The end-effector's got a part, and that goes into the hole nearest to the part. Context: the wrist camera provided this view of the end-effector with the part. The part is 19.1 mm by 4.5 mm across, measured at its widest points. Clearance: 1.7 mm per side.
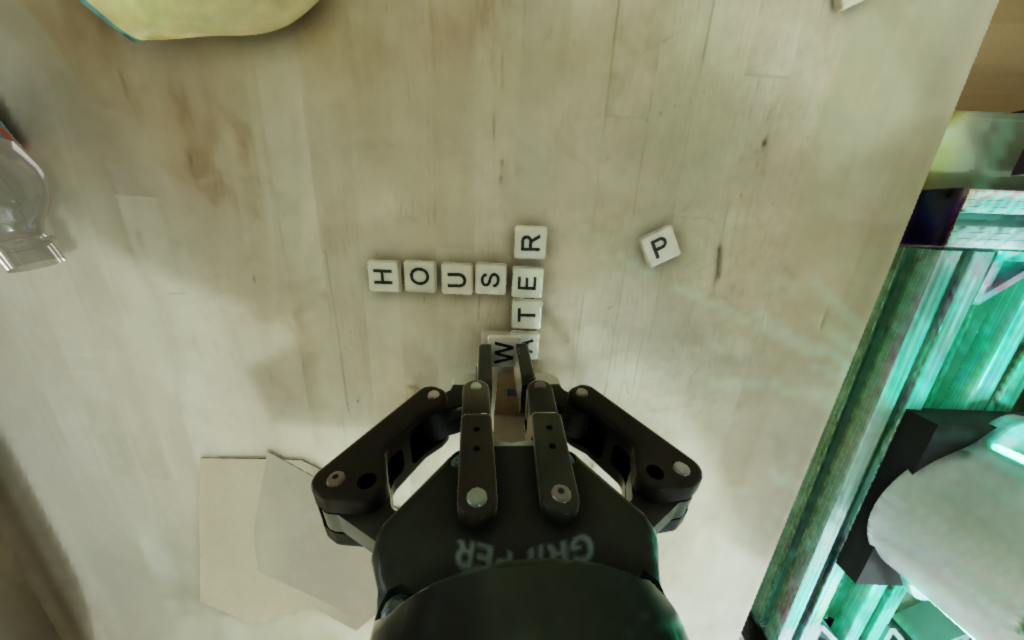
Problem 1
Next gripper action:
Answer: Tilt the part's rear end 2 deg farther from the camera, pivoting on its leading end. Twist it 5 deg clockwise, as seen from its rear end. Move the part 13.8 mm right and 1.7 mm closer to the camera. Then push it straight in.
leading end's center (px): [503, 365]
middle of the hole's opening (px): [524, 393]
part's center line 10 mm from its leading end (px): [503, 350]
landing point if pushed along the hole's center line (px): [502, 390]
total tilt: 2 deg
